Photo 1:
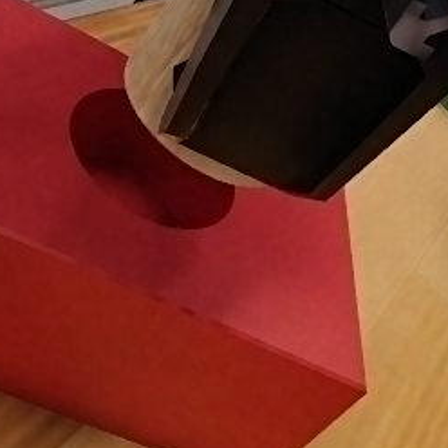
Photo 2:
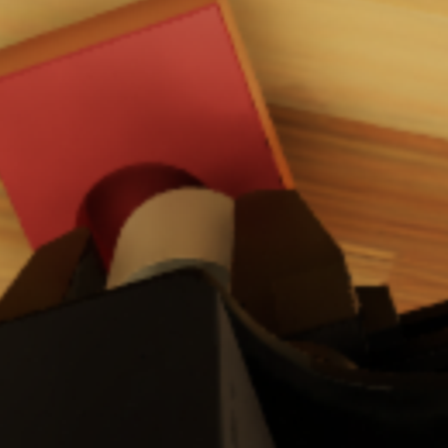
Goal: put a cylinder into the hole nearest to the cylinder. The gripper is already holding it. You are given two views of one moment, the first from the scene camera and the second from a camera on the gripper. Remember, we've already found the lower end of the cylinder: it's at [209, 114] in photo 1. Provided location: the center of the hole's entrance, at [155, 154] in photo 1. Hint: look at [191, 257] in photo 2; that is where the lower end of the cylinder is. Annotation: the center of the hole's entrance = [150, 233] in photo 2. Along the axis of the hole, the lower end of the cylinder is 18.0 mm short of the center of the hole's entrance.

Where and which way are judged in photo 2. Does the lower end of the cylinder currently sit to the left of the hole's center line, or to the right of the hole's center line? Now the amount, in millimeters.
8.5 mm right
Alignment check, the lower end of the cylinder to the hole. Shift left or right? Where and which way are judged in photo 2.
left
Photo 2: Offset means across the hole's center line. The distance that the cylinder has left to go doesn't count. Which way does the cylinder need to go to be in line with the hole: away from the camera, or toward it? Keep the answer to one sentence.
It needs to go away from the camera.
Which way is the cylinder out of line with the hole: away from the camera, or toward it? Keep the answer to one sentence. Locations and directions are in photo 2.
It is out of line toward the camera.
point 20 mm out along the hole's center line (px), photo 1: [218, 69]
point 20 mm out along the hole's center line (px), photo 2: [143, 280]
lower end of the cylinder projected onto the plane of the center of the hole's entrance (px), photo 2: [194, 217]
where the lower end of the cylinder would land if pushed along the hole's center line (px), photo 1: [150, 193]
